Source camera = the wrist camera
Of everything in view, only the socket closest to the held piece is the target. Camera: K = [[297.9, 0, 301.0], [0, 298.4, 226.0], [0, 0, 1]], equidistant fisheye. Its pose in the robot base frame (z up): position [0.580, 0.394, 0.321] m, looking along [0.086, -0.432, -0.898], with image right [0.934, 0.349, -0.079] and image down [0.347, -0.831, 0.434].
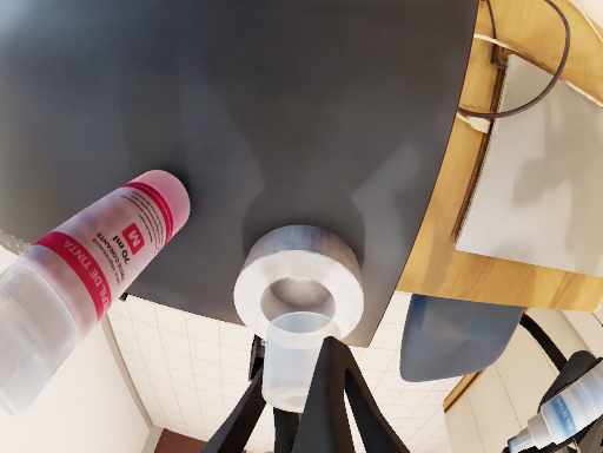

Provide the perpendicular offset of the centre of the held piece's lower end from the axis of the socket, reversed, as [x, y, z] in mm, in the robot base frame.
[-5.2, 2.4, 0.0]

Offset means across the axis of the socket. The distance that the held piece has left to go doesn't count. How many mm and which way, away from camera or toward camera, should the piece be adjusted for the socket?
3.7 mm toward the camera.

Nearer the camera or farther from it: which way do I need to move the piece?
Nearer the camera.

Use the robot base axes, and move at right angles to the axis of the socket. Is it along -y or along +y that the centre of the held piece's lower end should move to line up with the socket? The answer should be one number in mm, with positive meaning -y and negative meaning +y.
-2.4

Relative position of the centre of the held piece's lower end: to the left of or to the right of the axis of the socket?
right

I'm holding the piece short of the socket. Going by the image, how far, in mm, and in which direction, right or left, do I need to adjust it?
4.4 mm, left

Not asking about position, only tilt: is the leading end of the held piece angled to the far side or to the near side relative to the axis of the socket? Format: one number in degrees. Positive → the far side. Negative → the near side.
-10

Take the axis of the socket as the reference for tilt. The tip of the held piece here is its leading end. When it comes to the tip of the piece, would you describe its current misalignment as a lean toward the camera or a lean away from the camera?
Toward

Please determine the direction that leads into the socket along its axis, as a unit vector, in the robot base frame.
[0.00, 0.00, -1.00]

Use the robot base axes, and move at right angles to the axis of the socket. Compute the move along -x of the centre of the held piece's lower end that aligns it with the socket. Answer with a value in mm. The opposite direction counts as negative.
5.2

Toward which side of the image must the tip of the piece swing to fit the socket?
Right

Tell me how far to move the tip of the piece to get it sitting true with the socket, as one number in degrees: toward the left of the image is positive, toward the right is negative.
-4°

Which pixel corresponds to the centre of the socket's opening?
[297, 307]

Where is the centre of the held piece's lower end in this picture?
[303, 333]

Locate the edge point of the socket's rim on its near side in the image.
[301, 276]

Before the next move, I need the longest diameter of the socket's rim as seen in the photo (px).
76 px

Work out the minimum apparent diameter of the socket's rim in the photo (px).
56 px

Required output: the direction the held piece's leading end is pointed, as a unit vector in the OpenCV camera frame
[0.03, -0.58, 0.81]

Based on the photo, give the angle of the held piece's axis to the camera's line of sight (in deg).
56 degrees

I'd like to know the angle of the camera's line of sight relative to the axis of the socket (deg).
42 degrees

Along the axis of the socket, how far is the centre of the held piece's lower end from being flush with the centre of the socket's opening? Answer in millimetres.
14.6 mm

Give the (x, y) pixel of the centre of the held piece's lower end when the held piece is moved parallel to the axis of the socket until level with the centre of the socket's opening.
[305, 313]

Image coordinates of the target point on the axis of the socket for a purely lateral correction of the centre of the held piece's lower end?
[295, 327]
